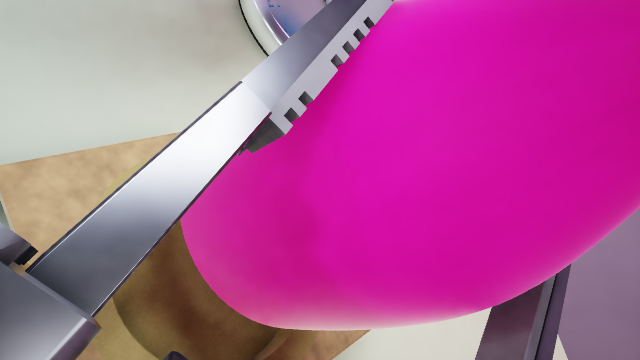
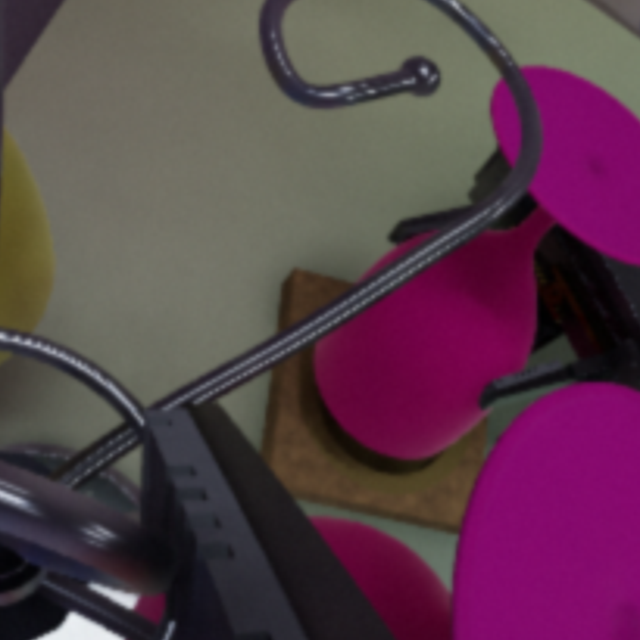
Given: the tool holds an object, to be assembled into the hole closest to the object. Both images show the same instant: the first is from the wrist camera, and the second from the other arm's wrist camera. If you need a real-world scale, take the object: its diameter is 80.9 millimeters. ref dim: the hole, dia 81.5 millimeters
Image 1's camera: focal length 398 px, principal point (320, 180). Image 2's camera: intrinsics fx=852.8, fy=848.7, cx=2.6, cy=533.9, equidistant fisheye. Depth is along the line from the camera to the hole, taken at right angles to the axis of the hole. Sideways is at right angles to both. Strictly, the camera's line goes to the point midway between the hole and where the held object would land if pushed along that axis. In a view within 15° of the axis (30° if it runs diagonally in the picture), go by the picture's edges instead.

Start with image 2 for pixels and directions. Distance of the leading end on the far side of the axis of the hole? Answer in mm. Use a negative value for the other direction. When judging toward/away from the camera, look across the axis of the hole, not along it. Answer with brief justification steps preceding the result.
Image 2: leading end at (394, 376), hole at (390, 395)
Image 1: leading end at (294, 205), hole at (223, 260)
Let g be the gap along the axis, d the offset away from image 2's camera, and s the offset downward in image 2
s ≈ -6.7 mm
In image 2 it looks 6.4 mm out along the axis: 0.48 g + 0.88 d + 0.01 s = 6.4
In image 1 it looks 30.2 mm out along the axis: 0.4 g - 0.78 d - 0.48 s = 30.2
Solving: g = 39.6 mm, d = -14.3 mm
Answer: -14.3

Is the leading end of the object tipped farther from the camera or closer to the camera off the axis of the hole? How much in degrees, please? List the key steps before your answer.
Leading end at (394, 376)
50 mm back along its center line: (442, 327)
If it were straight, that would be at (442, 344)
The difference has a component of 9.5 px farther from the camera
At about 1.95 px/mm, that's 9.5 / 1.95 = 4.9 mm
Its back end leans asin(4.9 / 50) = 6° that way, so its leading end points closer to the camera
Answer: closer, 6°

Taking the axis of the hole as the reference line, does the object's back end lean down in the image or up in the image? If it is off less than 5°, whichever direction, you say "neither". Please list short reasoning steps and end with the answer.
Leading end at (394, 376)
50 mm back along its center line: (442, 327)
If it were straight, that would be at (442, 344)
The difference has a component of 14.8 px up in the image
At about 2.46 px/mm, that's 14.8 / 2.46 = 6.0 mm
Its back end leans asin(6.0 / 50) = 7° that way, so its leading end points down in the image
Answer: up

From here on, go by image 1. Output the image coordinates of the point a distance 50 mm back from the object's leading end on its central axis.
(402, 165)

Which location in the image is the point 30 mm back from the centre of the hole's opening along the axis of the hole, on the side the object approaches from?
(253, 240)

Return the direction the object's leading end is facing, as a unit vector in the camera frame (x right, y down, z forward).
[-0.59, 0.25, 0.76]

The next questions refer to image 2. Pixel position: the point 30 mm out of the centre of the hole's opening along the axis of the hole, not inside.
(414, 380)

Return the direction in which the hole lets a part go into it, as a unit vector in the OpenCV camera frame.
[0.03, 0.09, 1.00]

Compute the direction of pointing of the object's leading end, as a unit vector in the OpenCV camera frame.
[0.00, 0.24, 0.97]

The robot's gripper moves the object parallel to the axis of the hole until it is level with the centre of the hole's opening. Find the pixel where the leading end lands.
(362, 397)

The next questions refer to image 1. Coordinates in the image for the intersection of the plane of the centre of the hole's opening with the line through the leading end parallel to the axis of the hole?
(249, 237)

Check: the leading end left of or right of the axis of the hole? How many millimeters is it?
right, 10.5 mm

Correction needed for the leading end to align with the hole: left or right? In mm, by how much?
left, 10.5 mm
